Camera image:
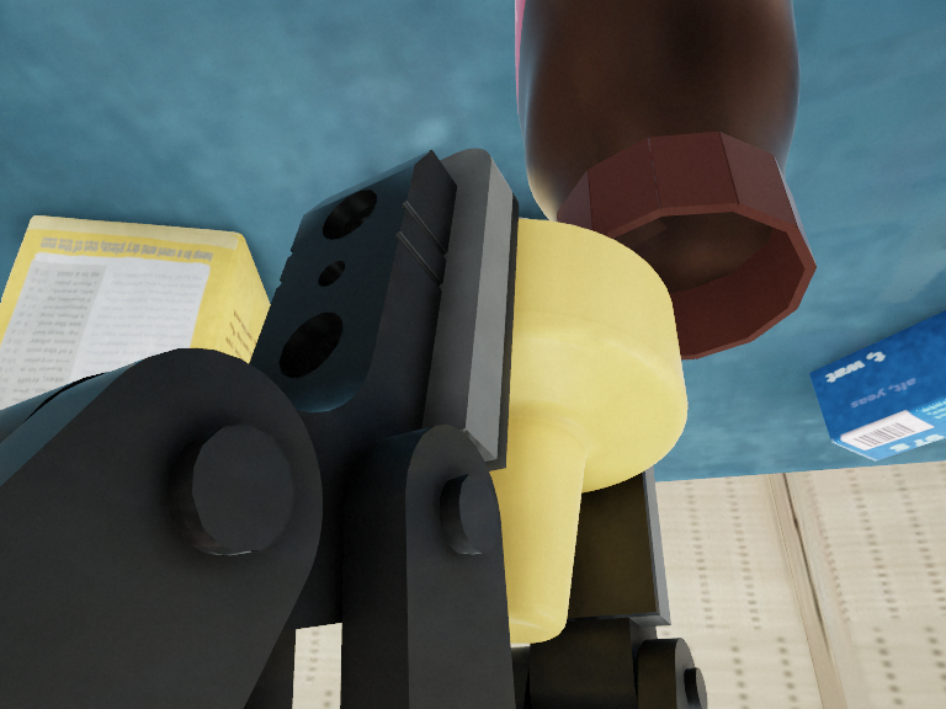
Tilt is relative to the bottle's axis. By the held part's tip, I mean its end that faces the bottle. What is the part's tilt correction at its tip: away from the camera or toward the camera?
The tip needs 3° toward the camera.

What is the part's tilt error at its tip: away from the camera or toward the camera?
The tip is off by 3° away from the camera.

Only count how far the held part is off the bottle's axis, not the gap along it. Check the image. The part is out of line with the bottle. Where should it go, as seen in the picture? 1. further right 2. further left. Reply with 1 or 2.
1
